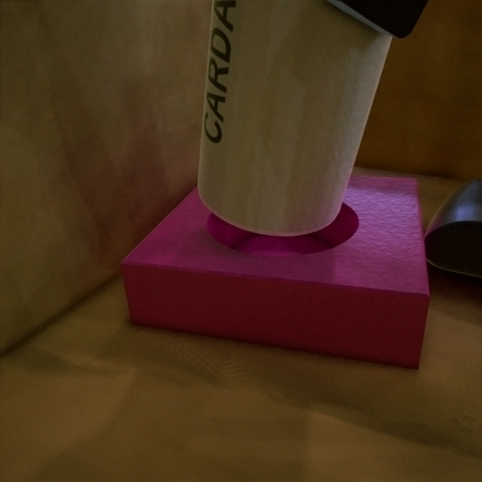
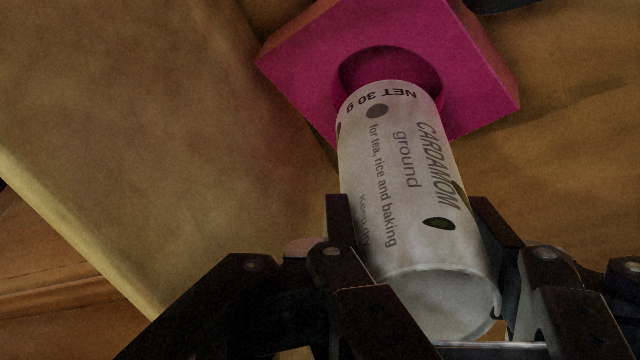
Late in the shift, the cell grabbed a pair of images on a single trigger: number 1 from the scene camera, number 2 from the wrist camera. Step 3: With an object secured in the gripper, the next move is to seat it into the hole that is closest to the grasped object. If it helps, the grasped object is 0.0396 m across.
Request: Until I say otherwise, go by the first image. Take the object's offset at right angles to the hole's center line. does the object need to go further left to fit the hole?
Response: no
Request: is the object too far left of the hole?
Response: yes
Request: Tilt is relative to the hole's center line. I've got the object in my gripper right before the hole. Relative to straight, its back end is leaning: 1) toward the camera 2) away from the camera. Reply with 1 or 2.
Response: 1
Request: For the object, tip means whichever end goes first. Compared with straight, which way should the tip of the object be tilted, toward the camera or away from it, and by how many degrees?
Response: Toward the camera, 9°
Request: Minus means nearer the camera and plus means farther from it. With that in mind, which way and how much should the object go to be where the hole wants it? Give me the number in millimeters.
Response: +4.8 mm
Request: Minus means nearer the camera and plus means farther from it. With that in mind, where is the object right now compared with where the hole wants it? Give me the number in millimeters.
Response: -4.8 mm
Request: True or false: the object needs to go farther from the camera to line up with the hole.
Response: True
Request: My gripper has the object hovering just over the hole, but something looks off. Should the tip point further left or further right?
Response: Further right.
